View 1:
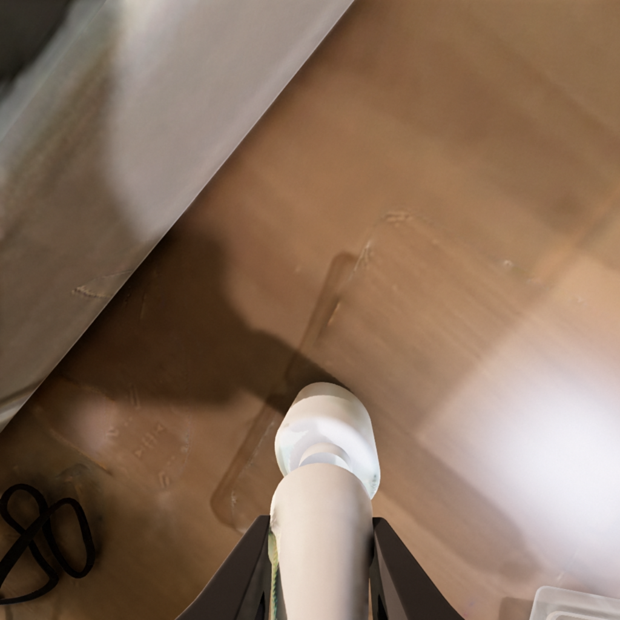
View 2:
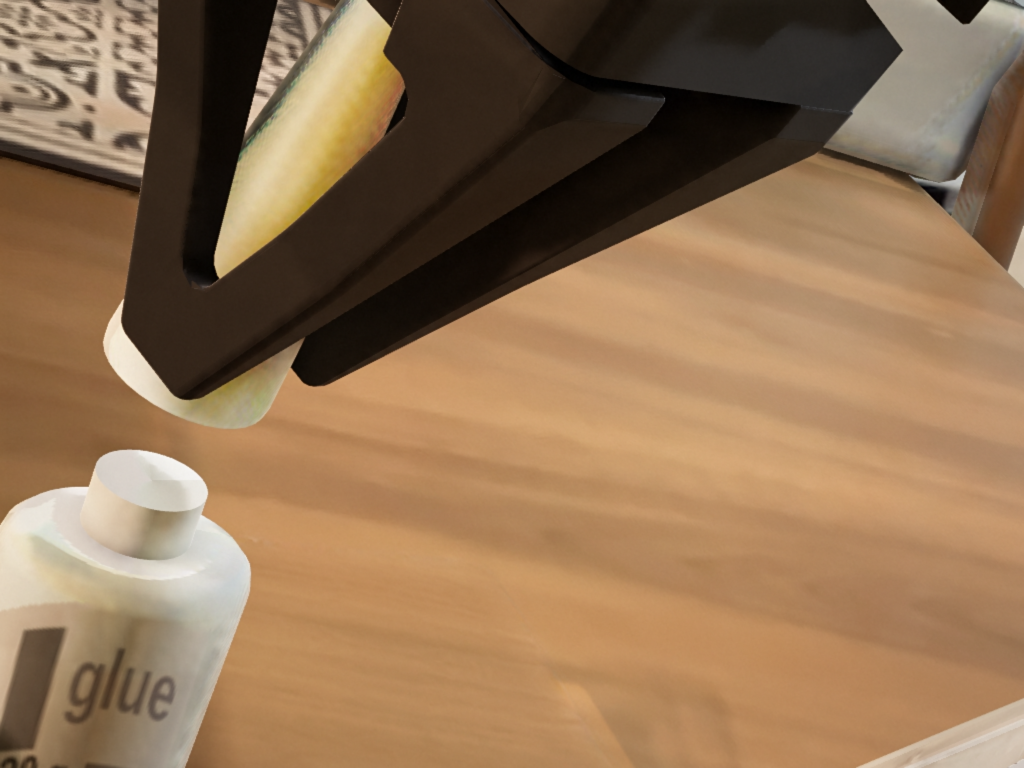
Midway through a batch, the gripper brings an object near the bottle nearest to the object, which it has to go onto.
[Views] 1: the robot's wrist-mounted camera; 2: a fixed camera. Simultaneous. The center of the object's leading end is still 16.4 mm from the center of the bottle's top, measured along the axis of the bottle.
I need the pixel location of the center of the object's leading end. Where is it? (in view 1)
[321, 505]
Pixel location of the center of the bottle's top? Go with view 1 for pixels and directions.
[324, 479]
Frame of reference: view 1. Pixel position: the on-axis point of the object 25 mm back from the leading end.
[319, 592]
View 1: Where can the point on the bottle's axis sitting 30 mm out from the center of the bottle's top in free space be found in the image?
[315, 539]
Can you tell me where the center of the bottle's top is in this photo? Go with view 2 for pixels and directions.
[152, 480]
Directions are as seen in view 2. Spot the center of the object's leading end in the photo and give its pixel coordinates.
[185, 374]
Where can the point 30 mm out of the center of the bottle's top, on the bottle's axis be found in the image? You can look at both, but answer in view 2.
[215, 287]
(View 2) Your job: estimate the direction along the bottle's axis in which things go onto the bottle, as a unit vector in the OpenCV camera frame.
[-0.34, 0.86, 0.38]
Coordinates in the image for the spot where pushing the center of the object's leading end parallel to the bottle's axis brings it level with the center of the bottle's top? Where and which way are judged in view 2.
[151, 477]
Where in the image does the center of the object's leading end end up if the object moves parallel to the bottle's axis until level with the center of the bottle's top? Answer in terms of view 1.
[325, 477]
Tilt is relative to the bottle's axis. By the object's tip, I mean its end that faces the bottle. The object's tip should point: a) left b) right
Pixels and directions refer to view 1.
b
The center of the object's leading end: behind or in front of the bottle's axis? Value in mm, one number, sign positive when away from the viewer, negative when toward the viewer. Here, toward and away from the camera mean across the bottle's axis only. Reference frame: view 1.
-0.7
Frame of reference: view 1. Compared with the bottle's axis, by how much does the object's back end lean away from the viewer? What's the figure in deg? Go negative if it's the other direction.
9
